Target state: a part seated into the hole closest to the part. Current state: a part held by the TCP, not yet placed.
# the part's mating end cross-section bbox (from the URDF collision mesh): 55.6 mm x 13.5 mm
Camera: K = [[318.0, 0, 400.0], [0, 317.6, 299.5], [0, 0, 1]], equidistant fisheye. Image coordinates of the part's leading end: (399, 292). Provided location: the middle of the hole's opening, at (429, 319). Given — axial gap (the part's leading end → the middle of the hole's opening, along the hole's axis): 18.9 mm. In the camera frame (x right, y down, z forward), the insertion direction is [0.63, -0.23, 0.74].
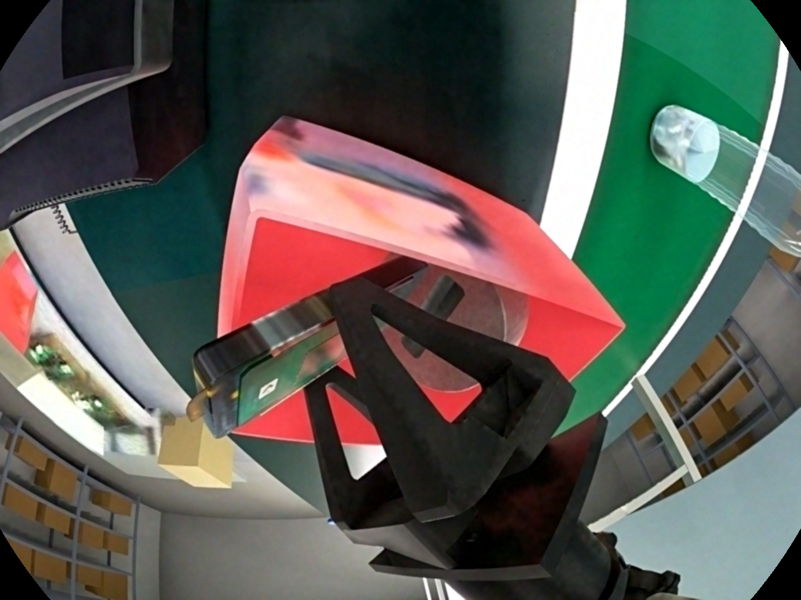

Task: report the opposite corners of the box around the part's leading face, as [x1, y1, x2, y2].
[375, 253, 431, 327]
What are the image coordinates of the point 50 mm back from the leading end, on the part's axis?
(332, 331)
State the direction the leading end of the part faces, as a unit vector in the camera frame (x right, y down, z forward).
[0.57, -0.34, 0.75]
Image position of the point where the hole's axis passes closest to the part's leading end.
(409, 329)
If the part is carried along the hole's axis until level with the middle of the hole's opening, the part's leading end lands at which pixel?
(420, 285)
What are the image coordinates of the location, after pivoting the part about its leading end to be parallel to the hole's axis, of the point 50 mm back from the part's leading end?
(324, 318)
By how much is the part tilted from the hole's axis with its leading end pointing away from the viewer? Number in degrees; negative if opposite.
1
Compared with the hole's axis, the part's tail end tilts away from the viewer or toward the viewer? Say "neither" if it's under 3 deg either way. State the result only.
neither
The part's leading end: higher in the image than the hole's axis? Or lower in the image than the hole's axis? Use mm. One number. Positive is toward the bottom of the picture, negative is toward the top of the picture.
-20.0
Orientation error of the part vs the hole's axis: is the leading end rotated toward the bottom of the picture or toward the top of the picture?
Up
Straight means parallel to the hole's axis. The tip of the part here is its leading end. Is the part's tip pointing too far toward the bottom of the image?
No
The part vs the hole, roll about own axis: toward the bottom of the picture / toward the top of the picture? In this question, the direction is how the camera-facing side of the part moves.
Down
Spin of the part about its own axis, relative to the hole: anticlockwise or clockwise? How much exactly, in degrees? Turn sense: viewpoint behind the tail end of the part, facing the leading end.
Clockwise, 6 deg
